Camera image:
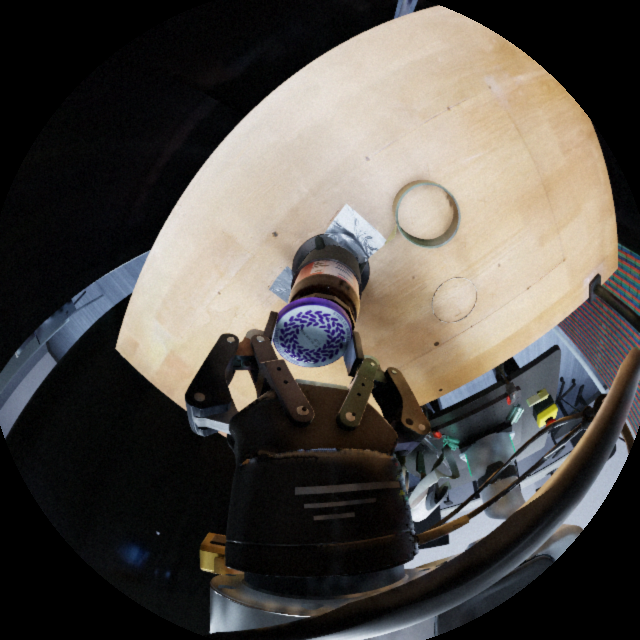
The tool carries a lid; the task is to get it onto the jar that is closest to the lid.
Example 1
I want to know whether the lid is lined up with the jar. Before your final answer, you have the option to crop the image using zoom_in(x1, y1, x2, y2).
zoom_in(240, 230, 380, 370)
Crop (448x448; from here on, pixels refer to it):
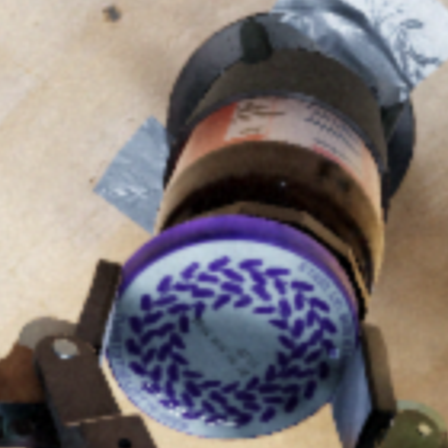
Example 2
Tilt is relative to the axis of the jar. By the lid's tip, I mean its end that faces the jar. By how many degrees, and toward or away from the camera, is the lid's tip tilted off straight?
2 degrees, away from the camera.
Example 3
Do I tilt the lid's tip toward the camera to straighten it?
Yes.
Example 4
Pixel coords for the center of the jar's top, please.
[255, 312]
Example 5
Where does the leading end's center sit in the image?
[230, 328]
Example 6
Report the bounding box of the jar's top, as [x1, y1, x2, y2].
[148, 214, 366, 395]
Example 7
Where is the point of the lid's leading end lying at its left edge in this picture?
[103, 312]
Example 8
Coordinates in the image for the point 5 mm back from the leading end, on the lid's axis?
[231, 339]
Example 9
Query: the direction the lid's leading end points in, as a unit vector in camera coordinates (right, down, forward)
[-0.05, -0.54, 0.84]
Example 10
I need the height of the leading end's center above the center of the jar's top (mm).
8.0 mm
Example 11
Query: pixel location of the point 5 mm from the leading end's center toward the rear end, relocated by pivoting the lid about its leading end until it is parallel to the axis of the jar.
[228, 339]
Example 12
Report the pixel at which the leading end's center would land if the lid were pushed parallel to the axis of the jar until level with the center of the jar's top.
[234, 310]
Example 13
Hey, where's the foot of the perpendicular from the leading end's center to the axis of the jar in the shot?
[252, 329]
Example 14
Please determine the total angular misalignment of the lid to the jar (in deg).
9°
